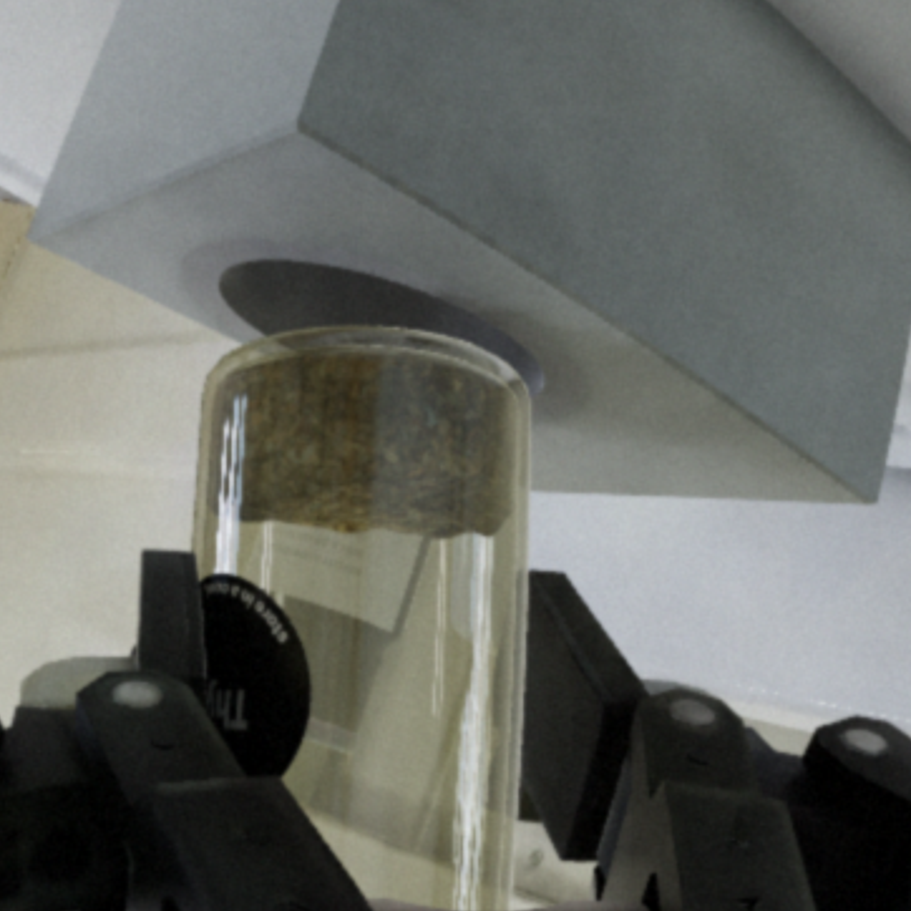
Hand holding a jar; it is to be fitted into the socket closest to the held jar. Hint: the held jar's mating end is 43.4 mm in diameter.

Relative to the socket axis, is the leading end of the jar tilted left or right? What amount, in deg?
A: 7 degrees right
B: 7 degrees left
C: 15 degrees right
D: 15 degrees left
D
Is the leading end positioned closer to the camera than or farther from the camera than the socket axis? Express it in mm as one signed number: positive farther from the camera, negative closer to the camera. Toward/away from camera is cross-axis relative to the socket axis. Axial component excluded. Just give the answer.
-5.9
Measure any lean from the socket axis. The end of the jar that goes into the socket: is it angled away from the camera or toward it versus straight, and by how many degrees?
Away from the camera, 2°
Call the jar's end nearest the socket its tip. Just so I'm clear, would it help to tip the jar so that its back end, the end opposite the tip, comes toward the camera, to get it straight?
No
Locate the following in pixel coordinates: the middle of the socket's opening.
(379, 337)
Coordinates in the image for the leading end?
(367, 368)
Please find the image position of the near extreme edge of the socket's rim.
(397, 281)
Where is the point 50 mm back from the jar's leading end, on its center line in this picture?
(349, 751)
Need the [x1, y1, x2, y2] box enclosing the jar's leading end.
[217, 318, 518, 409]
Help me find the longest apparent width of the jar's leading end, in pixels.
302 px
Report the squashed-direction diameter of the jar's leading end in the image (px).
90 px
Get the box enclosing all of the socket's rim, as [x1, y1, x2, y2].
[218, 259, 544, 403]
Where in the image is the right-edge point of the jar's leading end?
(515, 378)
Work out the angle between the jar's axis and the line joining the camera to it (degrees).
73 degrees
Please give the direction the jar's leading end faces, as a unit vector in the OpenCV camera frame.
[0.07, -0.98, 0.16]
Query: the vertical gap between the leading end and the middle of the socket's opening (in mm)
6.5 mm
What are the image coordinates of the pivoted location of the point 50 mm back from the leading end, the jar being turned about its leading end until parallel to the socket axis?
(247, 731)
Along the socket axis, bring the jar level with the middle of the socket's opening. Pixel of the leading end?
(381, 324)
